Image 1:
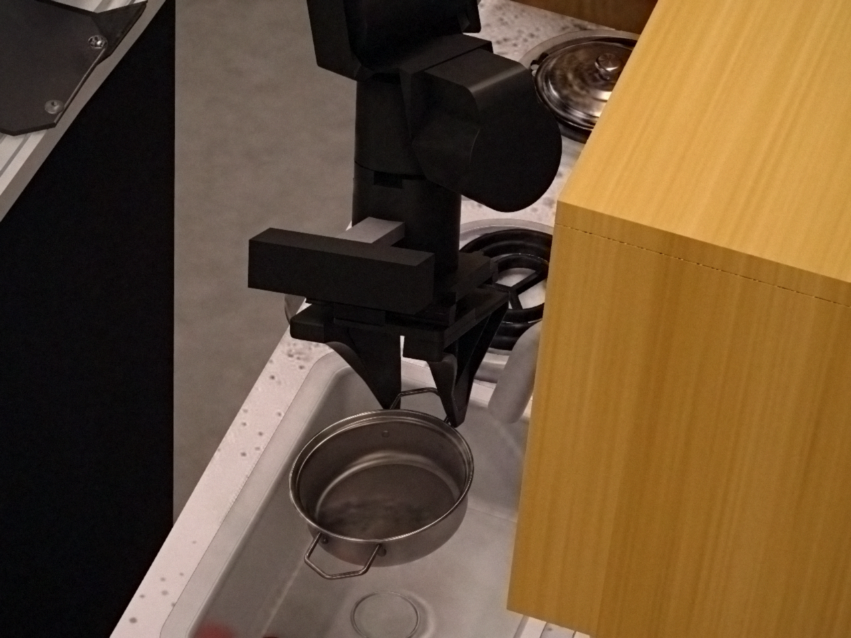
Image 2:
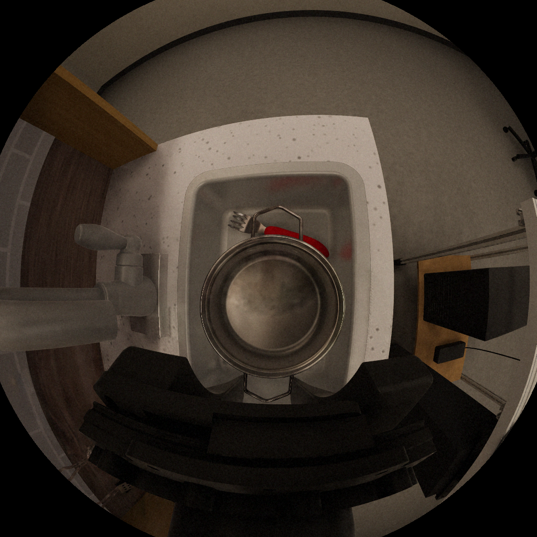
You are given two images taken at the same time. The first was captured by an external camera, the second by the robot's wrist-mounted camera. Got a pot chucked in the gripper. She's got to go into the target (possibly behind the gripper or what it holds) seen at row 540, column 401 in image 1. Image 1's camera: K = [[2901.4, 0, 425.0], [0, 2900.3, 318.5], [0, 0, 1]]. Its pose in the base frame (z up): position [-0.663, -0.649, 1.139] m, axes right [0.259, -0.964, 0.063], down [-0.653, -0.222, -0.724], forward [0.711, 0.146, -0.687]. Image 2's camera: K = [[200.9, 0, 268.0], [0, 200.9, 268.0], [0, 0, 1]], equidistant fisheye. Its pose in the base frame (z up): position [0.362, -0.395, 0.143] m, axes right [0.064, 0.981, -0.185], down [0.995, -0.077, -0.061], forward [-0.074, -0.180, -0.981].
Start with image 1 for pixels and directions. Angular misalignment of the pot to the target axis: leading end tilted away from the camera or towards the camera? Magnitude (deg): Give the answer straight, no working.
1° towards
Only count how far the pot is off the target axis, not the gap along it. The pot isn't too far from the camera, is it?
Yes, it is.
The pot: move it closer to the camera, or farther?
Closer
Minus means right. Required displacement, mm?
-8.6 mm
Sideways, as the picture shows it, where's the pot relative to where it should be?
Too far left
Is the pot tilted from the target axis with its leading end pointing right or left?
Right
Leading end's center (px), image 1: (387, 512)
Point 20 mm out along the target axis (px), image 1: (403, 516)
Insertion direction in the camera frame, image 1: [-0.06, 0.72, 0.69]
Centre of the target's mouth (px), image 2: (263, 297)
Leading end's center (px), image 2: (272, 305)
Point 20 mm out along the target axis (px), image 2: (257, 299)
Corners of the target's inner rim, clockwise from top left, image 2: (195, 183), (348, 173), (340, 414), (192, 395)
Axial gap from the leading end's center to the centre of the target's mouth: 13.2 mm
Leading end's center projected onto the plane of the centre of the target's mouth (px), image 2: (274, 303)
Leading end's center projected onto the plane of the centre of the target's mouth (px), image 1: (386, 529)
